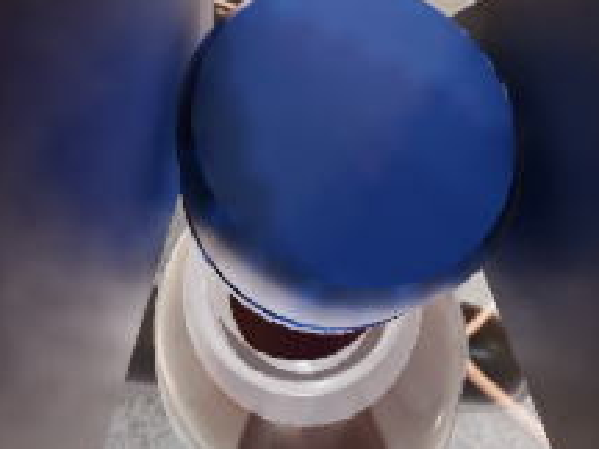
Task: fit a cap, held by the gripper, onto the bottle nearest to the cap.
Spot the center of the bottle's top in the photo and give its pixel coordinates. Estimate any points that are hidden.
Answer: (295, 250)
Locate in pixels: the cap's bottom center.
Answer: (320, 173)
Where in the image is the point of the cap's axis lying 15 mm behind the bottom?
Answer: (344, 127)
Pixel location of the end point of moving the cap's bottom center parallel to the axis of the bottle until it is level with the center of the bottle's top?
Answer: (320, 191)
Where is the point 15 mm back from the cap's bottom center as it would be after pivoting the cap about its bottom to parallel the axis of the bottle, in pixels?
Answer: (320, 119)
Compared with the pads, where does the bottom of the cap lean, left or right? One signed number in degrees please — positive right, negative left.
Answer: 0
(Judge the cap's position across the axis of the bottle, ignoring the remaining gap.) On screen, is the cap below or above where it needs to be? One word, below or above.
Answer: above
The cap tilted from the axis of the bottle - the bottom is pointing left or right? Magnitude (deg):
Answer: Left, 8°
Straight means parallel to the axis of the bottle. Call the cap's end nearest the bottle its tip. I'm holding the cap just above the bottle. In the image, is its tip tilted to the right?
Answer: No
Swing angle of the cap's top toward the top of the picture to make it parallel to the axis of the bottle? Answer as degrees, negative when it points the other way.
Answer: +3
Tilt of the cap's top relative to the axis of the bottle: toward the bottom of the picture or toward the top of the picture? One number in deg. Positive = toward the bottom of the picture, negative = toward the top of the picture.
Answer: +3
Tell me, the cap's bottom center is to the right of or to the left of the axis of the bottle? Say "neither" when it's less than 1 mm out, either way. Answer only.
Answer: Right
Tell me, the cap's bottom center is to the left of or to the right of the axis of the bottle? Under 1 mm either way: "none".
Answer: Right
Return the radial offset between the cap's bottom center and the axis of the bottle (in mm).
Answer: 7.4 mm
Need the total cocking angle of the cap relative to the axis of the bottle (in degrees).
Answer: 8°
